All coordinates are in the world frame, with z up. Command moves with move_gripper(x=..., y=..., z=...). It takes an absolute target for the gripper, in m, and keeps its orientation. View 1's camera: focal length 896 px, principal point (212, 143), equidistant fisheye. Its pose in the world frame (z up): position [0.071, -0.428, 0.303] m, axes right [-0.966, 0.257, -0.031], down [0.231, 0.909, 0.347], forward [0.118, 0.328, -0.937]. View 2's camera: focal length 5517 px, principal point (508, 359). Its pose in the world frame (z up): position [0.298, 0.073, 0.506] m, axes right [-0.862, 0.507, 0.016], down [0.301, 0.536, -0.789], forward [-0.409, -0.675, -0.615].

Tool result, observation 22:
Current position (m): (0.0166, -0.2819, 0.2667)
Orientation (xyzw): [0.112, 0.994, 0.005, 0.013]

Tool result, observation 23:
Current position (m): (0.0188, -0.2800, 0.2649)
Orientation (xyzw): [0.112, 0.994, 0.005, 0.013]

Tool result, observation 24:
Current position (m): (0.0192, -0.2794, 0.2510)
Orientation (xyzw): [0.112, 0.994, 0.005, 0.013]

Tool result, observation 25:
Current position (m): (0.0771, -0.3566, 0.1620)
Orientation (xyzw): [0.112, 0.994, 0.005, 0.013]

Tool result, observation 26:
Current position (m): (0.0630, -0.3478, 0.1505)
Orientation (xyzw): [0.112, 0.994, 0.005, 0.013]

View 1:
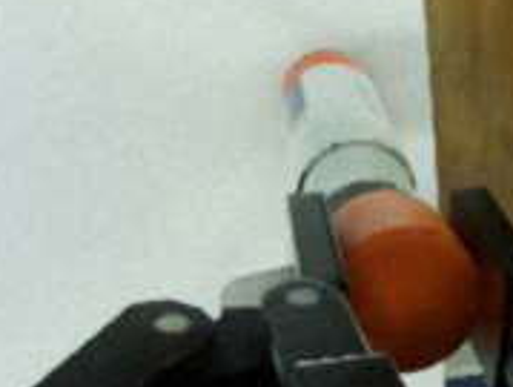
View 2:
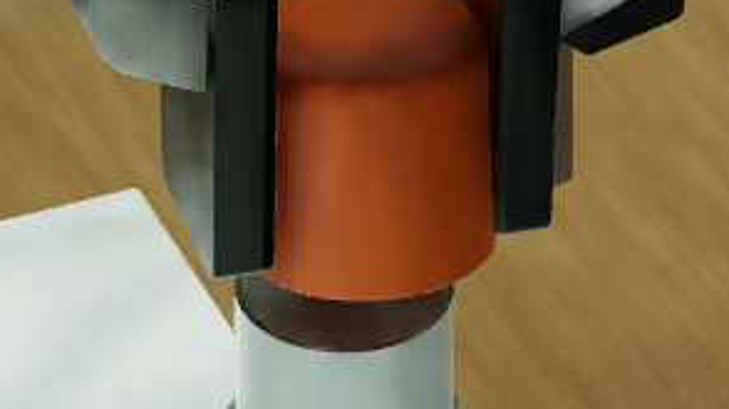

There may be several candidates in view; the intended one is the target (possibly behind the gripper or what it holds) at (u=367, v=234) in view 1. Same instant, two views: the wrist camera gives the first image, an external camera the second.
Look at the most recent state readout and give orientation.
[0.112, 0.994, 0.005, 0.013]
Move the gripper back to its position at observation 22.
move_gripper(x=0.0166, y=-0.2819, z=0.2667)
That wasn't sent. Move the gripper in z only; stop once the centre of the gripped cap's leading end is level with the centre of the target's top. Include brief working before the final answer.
Now at (0.0630, -0.3478, 0.1505)
Move by (0.0000, 0.0000, -0.0067)
x: 0.0630 + 0.0000 = 0.0630
y: -0.3478 + 0.0000 = -0.3478
z: 0.1505 - 0.0067 = 0.1438
Answer: move_gripper(x=0.0630, y=-0.3478, z=0.1438)
